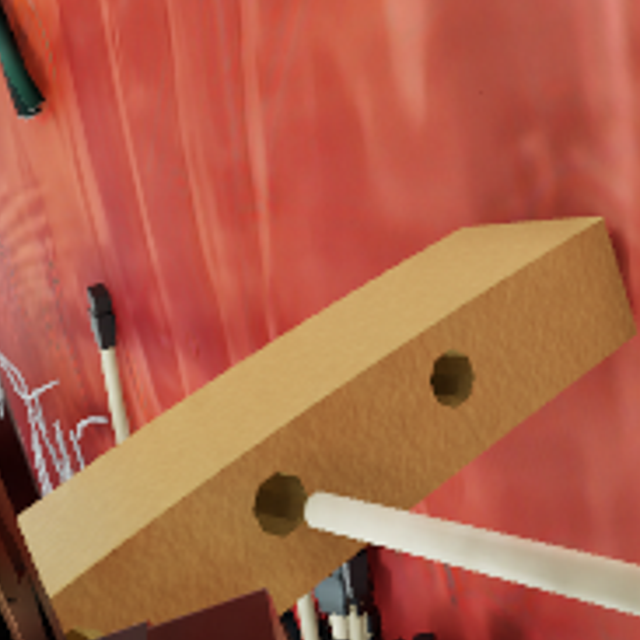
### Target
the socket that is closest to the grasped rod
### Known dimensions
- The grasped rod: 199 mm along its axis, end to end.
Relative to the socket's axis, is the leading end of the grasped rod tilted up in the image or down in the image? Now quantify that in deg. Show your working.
Leading end at (319, 510)
30 mm back along its center line: (466, 546)
If it were straight, that would be at (467, 541)
The difference has a component of 5.6 px down in the image
At about 8.77 px/mm, that's 5.6 / 8.77 = 0.6 mm
Its rear end leans asin(0.6 / 30) = 1° that way, so its leading end points up in the image
So: Up, 1 degree
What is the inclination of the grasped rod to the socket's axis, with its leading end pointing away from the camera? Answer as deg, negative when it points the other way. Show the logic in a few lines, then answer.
Leading end at (319, 510)
30 mm back along its center line: (466, 546)
If it were straight, that would be at (467, 541)
The difference has a component of 0.1 px away from the camera
At about 6.39 px/mm, that's 0.1 / 6.39 = 0.0 mm
Its rear end leans asin(0.0 / 30) = 0° that way
So: 0
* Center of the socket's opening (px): (281, 504)
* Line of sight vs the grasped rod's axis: 35 degrees
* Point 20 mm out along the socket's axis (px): (365, 522)
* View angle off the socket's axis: 33 degrees
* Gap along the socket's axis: 7.4 mm
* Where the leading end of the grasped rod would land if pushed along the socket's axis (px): (290, 503)
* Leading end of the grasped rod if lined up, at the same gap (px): (310, 510)
